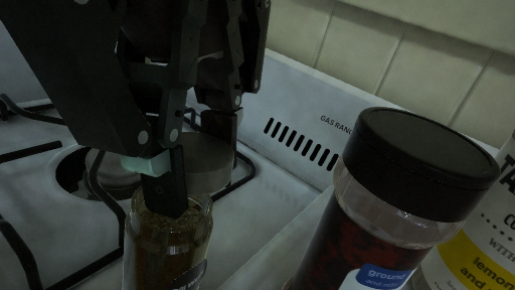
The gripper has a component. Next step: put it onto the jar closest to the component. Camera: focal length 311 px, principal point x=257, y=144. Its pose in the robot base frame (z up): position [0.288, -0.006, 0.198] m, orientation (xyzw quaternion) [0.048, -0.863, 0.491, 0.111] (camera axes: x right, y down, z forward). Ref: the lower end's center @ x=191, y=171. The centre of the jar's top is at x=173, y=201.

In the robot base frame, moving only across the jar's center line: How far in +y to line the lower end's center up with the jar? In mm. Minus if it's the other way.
23

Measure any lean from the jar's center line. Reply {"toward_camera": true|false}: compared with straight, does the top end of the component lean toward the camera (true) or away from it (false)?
{"toward_camera": false}

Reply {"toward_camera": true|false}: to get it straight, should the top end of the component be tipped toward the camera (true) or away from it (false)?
{"toward_camera": true}

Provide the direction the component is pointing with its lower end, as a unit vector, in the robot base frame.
[-0.09, 0.05, -0.99]

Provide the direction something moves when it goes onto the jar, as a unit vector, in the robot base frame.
[0.00, 0.00, -1.00]

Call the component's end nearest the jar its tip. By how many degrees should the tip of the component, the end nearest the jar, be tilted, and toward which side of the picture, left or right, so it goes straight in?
5° to the left

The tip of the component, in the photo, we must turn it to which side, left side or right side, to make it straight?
left

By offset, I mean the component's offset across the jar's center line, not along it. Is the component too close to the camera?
No.

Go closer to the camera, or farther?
Closer.

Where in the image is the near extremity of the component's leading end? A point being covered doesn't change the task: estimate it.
x=188, y=196

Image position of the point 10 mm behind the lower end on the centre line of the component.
x=192, y=155

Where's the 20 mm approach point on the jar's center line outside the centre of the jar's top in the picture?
x=178, y=169

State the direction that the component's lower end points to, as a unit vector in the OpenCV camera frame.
[-0.15, 0.88, 0.46]

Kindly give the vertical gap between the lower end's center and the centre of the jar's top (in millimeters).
3 mm

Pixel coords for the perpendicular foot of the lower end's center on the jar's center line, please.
x=174, y=197

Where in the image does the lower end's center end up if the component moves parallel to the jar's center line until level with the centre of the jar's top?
x=190, y=175
